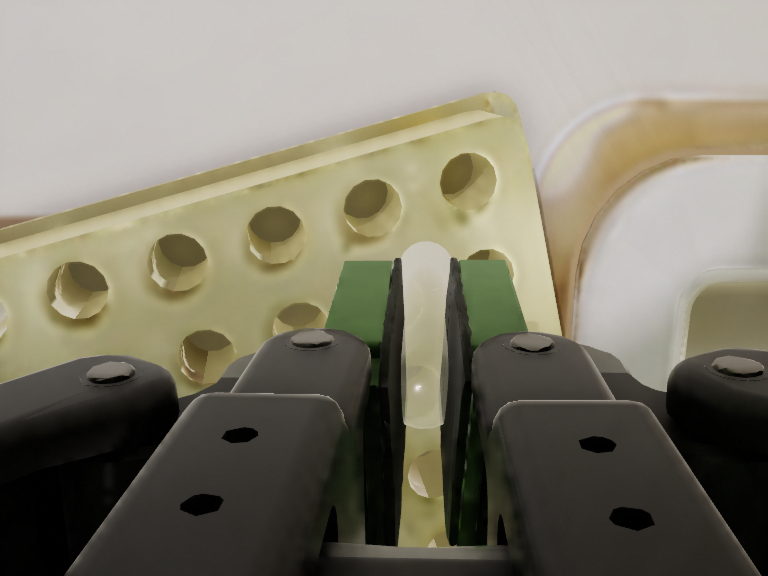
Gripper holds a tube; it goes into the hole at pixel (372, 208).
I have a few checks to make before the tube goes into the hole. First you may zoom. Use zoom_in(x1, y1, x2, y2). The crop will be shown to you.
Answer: zoom_in(230, 140, 520, 430)
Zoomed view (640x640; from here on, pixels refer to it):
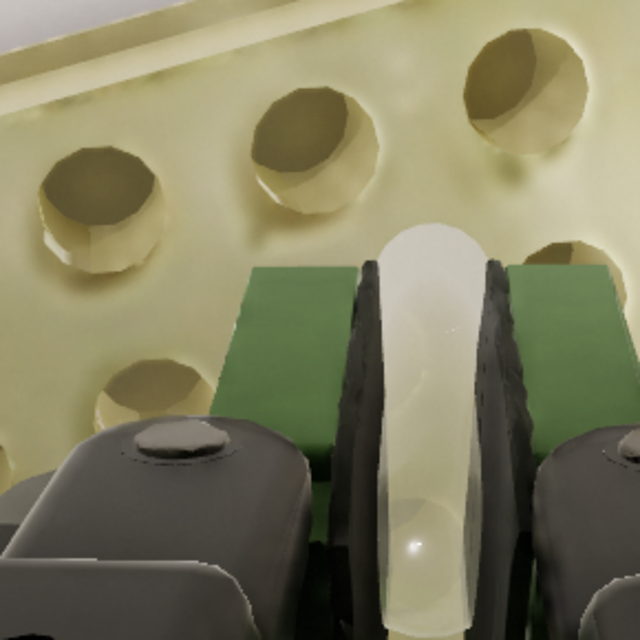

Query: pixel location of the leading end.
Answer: (432, 279)

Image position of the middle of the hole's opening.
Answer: (315, 150)

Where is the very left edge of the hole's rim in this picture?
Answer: (250, 152)

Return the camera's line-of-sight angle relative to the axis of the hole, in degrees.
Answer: 12 degrees

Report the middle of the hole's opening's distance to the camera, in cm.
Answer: 18.0 cm

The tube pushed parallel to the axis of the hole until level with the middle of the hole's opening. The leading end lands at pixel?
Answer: (425, 271)

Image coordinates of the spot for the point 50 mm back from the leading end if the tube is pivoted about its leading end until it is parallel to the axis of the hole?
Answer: (564, 450)

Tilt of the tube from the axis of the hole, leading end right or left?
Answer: Right

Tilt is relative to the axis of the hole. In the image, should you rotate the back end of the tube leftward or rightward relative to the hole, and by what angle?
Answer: Rightward, 11°

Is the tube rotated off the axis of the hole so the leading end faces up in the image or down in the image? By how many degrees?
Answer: 0 degrees

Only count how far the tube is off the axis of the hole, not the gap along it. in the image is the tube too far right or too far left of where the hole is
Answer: too far right

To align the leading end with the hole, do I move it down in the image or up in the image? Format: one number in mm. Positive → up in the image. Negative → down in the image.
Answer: 12.2

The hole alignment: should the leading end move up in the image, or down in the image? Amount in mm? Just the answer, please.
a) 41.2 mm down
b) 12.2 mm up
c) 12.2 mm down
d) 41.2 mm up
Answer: b
